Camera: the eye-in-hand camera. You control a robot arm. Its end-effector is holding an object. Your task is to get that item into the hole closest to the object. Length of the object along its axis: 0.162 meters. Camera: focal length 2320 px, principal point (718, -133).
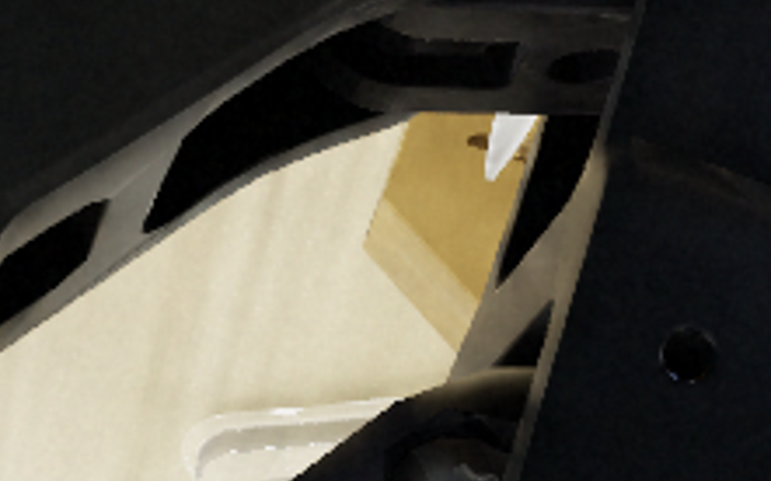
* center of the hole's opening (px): (565, 161)
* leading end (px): (559, 199)
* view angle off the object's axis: 26.0°
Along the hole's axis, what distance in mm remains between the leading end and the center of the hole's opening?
Unclear from nearly end-on: about 0 to 13 mm. A side view would help.
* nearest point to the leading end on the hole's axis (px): (569, 155)
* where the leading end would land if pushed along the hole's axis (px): (555, 203)
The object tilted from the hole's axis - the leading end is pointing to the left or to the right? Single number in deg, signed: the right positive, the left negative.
-5.9
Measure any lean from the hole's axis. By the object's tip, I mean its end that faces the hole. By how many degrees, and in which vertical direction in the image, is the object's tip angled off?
12.2° down
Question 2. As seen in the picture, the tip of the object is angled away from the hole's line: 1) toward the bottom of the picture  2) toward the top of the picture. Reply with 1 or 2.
1
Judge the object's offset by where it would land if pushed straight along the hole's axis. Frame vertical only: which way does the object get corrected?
Toward the top
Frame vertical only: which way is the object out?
Toward the bottom
